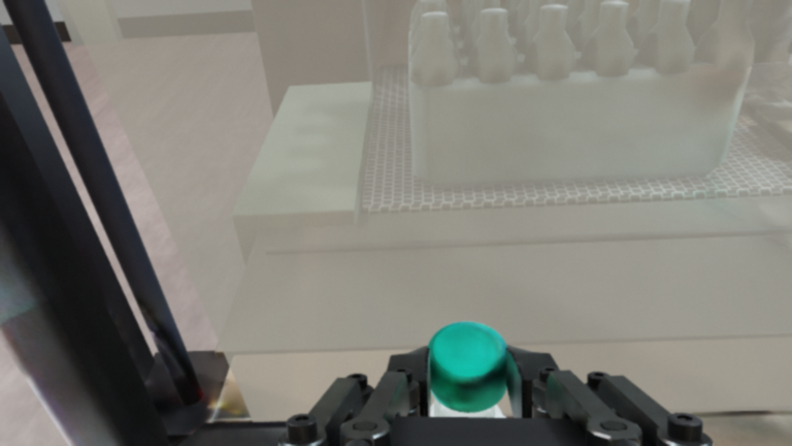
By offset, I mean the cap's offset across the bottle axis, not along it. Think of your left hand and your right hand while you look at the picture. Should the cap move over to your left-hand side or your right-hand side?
It should move over to the left-hand side.

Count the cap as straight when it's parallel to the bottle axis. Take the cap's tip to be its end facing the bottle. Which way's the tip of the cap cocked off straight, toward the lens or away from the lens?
Away
